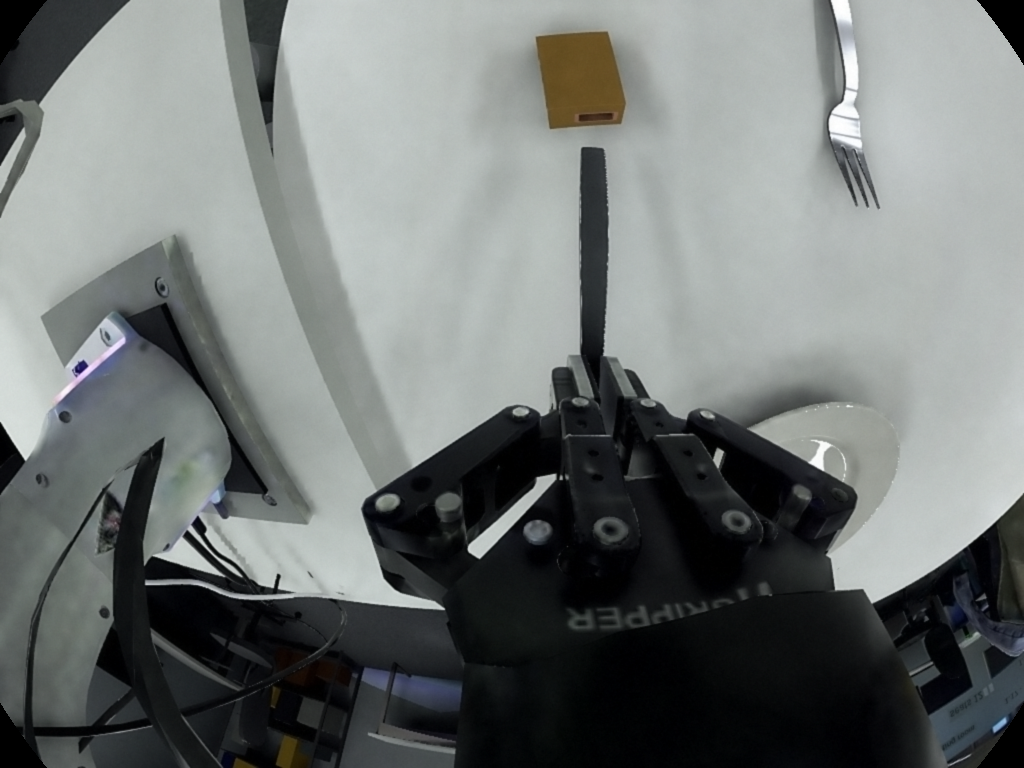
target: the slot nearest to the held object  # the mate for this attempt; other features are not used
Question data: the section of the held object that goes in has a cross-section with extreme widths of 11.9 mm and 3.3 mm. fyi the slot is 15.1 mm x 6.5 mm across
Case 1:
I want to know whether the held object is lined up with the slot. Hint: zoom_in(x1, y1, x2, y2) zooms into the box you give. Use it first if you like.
zoom_in(510, 80, 670, 240)
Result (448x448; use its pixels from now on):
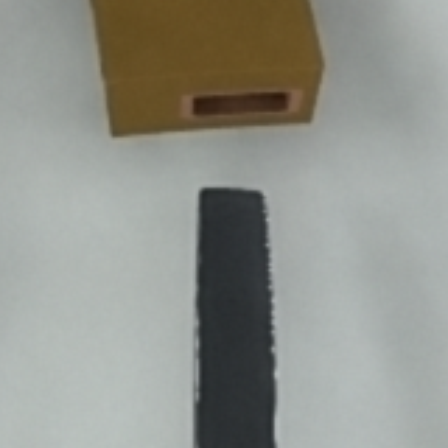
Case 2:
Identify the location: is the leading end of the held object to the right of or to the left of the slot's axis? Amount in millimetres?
4 mm left
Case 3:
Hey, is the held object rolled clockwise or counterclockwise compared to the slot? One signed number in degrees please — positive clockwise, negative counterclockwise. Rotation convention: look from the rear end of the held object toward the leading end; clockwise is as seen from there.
5
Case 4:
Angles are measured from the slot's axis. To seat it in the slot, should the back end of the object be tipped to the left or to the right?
right
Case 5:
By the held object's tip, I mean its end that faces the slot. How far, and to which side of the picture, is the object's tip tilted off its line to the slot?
7° to the right
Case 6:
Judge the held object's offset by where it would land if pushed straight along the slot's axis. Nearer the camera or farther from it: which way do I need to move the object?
Nearer the camera.
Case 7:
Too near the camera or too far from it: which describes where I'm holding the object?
Too far from it.
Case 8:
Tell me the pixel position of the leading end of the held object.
[231, 192]
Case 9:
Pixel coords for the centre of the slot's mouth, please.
[241, 103]
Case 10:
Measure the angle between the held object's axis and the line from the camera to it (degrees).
63
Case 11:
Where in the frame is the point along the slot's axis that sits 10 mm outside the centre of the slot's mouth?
[251, 158]
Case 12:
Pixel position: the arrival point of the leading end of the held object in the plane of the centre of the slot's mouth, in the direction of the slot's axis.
[218, 115]
